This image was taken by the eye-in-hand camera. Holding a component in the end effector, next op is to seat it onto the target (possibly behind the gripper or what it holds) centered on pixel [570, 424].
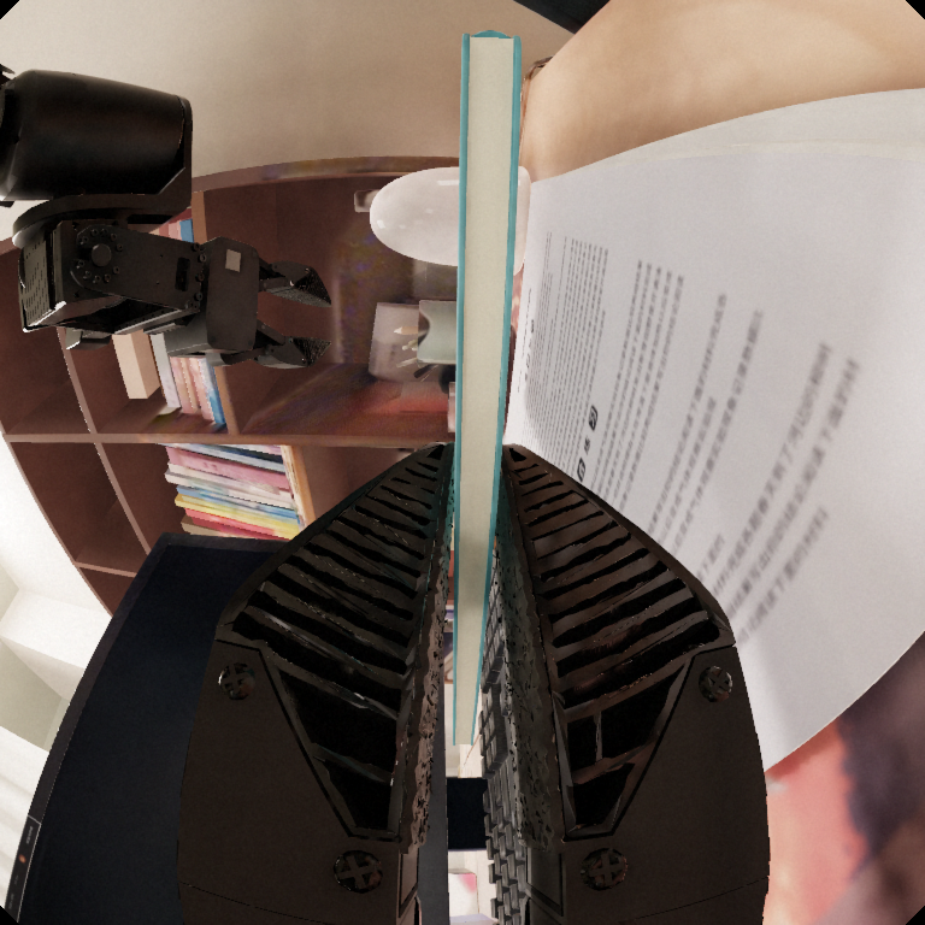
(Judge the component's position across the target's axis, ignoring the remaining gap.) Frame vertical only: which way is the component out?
Toward the top
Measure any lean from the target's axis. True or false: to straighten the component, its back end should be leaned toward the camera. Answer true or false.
true
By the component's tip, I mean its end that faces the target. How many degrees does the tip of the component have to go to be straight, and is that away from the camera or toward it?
3°, away from the camera
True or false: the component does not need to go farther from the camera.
False
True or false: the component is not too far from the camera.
True
